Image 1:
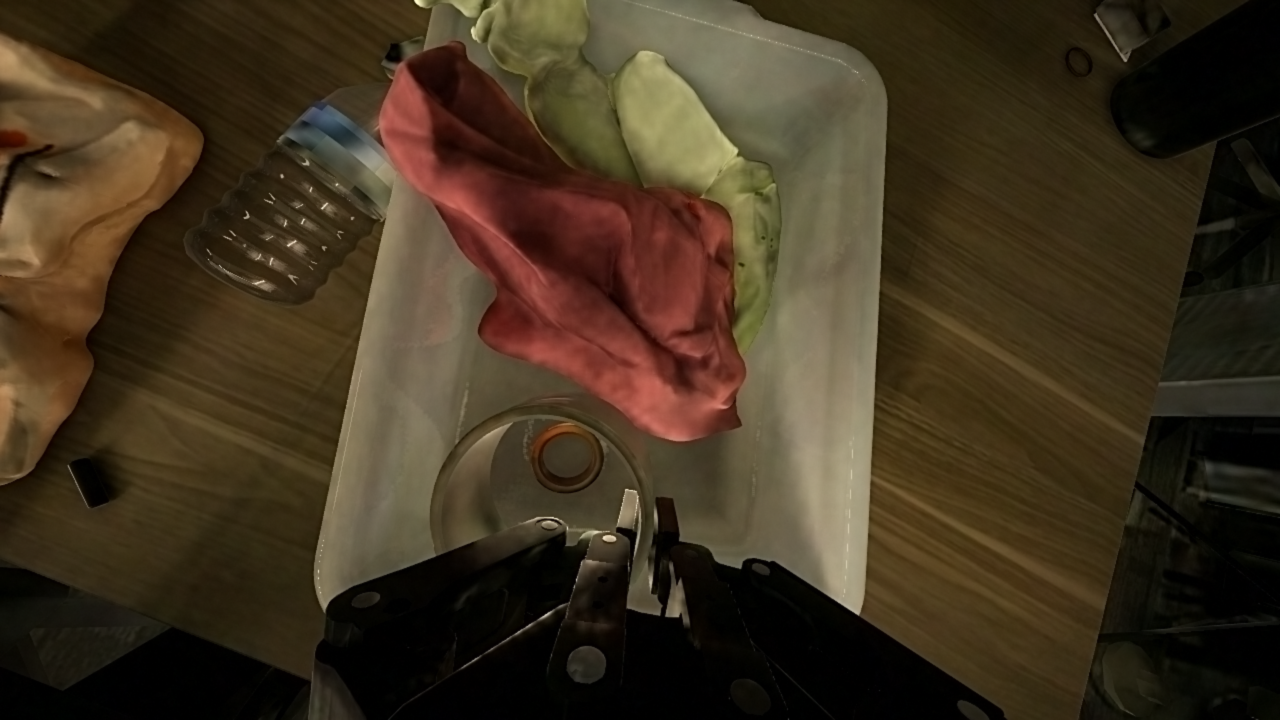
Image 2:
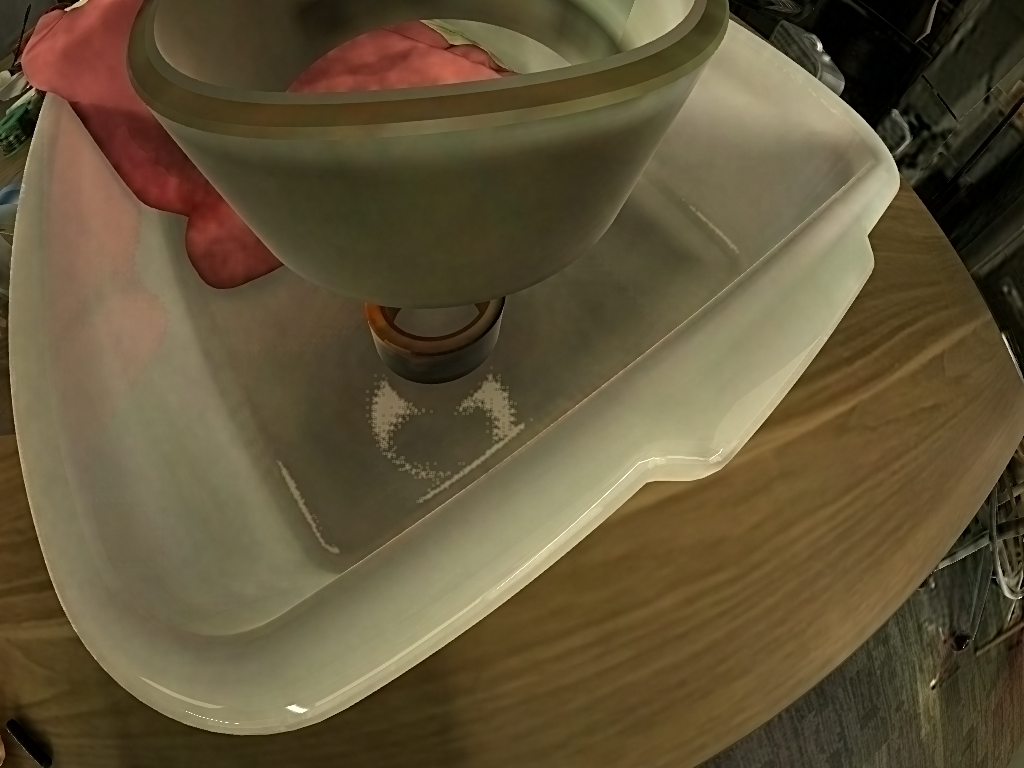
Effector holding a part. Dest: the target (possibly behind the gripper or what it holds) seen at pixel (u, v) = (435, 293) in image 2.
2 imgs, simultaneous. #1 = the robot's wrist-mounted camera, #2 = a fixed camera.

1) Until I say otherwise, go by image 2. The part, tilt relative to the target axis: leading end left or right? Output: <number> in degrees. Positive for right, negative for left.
3
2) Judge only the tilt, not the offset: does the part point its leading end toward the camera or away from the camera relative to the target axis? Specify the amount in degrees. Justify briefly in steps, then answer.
If it were straight, the part would be seen about 56° from end-on
It's seen about 43° from end-on
Its tail end leans 56 - 43 = 13° toward the camera, so its leading end points away from the camera
Final answer: 13° away
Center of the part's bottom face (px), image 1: (566, 479)
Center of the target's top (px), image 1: (567, 459)
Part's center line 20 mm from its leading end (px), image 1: (556, 494)
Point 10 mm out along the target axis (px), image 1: (567, 461)
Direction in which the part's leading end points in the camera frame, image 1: [0.02, -0.04, 1.00]
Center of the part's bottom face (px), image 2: (431, 118)
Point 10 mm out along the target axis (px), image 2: (435, 274)
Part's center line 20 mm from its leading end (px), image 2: (425, 47)
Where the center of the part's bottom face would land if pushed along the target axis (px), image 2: (435, 294)
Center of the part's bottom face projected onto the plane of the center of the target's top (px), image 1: (567, 459)
